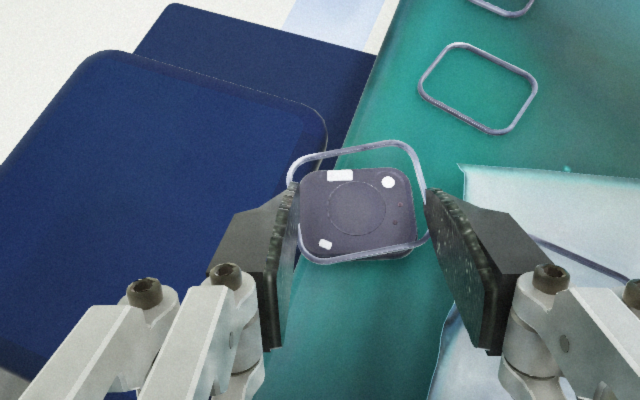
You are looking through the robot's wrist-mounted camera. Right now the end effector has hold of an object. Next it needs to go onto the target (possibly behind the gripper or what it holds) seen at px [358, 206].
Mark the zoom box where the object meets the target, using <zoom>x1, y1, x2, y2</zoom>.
<zoom>230, 100, 470, 340</zoom>
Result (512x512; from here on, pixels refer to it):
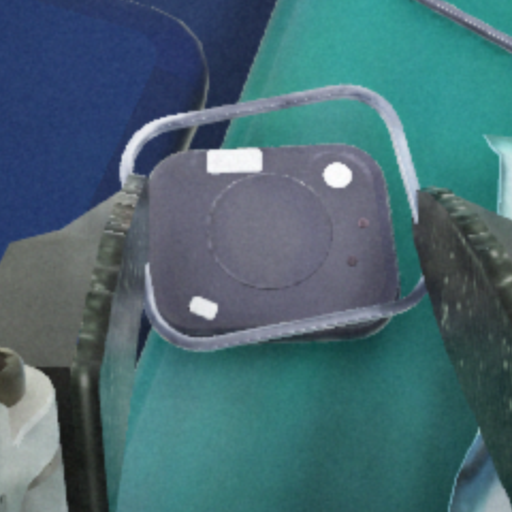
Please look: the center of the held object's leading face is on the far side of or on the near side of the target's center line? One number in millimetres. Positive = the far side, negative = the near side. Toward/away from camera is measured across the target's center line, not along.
-3.1
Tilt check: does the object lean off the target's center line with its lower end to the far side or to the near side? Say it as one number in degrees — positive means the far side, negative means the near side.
+6
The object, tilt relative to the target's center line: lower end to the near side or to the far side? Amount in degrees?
6° to the far side
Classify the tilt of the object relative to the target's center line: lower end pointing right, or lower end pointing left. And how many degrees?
1° left
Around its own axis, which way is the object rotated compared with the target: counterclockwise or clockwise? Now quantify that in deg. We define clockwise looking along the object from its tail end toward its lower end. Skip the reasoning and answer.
11° counterclockwise
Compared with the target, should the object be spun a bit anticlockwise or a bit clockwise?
clockwise
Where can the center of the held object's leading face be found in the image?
x=275, y=214
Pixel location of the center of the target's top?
x=273, y=227
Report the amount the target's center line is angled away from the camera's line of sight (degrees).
23
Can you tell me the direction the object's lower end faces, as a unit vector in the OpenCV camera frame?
[0.03, 0.30, 0.95]
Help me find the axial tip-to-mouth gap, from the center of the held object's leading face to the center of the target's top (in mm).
12.1
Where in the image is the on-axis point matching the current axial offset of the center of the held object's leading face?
x=277, y=196
